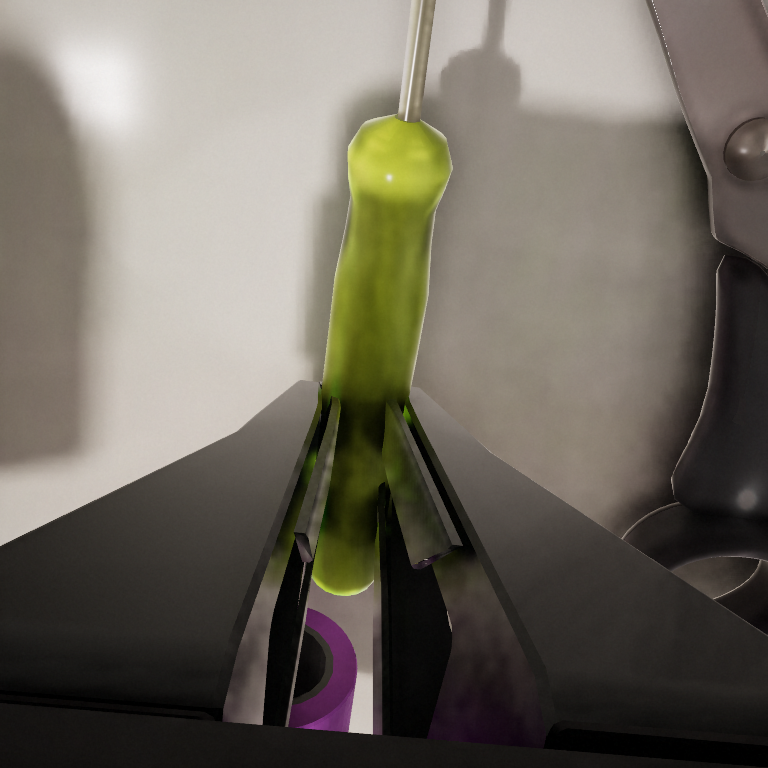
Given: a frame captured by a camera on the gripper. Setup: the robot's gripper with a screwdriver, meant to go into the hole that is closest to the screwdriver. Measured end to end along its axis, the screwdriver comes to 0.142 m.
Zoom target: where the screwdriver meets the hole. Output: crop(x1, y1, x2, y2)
crop(100, 338, 530, 768)
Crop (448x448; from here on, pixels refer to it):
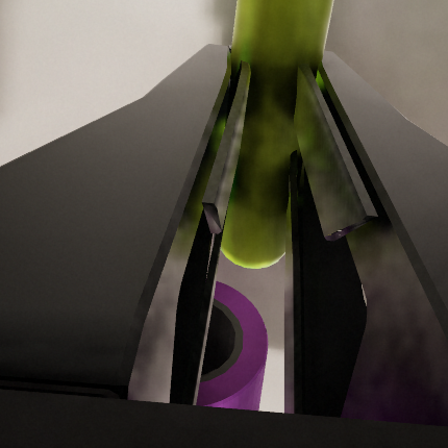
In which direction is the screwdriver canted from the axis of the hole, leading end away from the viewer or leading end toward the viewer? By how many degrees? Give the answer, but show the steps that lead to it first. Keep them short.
Leading end at (252, 252)
30 mm back along its center line: (271, 96)
If it were straight, that would be at (271, 95)
The difference has a component of 0.8 px toward the viewer
At about 3.76 px/mm, that's 0.8 / 3.76 = 0.2 mm
Its back end leans asin(0.2 / 30) = 0° that way
Final answer: 0 deg
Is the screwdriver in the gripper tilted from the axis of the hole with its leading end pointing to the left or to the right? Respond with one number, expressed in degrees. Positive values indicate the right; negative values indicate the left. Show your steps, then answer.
Leading end at (252, 252)
30 mm back along its center line: (271, 96)
If it were straight, that would be at (271, 95)
The difference has a component of 0.4 px to the left
At about 7.03 px/mm, that's 0.4 / 7.03 = 0.1 mm
Its back end leans asin(0.1 / 30) = 0° that way
Final answer: 0
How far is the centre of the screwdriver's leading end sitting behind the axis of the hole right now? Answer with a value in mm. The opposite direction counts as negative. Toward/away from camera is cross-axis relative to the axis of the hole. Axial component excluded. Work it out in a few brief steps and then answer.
Leading end at (252, 252), hole at (186, 336)
Gap along the axis ≈ 18.1 mm
Pushed straight in, it lands at (242, 331)
Its miss has a component of 8.6 px away from the viewer
Scale that way ≈ 4.74 px/mm
Offset = 8.6 / 4.74 = 1.8 mm
Final answer: 1.8
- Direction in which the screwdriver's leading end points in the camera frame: [-0.12, 0.87, 0.48]
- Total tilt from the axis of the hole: 0 deg
